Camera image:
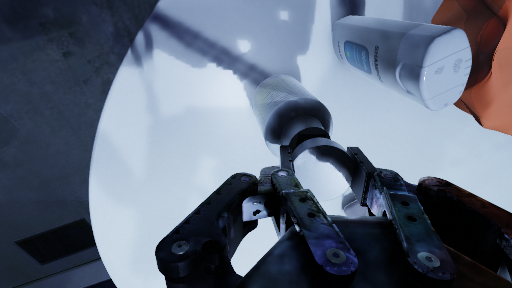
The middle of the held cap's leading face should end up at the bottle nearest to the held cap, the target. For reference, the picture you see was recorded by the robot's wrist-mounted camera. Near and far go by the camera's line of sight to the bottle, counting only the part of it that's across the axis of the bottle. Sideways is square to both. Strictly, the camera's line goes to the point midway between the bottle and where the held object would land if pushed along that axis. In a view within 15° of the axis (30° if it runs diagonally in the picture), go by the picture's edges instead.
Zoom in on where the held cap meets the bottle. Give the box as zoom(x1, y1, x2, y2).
zoom(260, 110, 360, 210)
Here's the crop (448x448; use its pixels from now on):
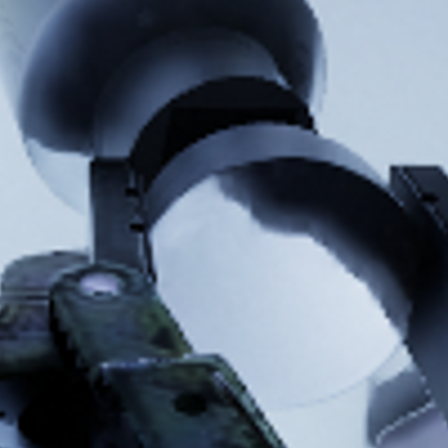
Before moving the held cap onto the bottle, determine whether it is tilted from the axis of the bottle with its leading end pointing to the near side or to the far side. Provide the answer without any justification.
Far side
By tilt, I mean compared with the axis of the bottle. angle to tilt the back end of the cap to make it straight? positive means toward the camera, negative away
-14°
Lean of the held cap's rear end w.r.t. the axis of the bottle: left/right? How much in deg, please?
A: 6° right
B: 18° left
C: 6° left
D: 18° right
C
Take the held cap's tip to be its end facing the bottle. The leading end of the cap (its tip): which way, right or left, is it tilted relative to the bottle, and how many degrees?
Right, 6°
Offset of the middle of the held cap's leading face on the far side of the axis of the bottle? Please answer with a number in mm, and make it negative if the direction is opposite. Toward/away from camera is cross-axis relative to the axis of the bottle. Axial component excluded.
4
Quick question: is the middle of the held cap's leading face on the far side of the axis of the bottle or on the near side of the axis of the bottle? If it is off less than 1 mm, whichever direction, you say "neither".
Far side
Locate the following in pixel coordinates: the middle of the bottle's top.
(222, 166)
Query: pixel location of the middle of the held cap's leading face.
(257, 237)
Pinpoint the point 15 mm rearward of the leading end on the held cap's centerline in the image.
(275, 285)
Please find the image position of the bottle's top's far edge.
(265, 231)
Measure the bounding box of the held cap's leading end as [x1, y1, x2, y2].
[136, 124, 382, 341]
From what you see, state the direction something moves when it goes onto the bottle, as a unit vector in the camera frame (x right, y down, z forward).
[-0.17, -0.50, 0.85]
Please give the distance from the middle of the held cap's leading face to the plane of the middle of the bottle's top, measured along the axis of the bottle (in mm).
14 mm
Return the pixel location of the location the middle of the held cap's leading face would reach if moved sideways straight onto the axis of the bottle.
(255, 215)
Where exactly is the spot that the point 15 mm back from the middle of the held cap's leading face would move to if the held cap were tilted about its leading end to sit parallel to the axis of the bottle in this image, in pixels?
(298, 298)
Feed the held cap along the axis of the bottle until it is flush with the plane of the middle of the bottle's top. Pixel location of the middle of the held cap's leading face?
(224, 187)
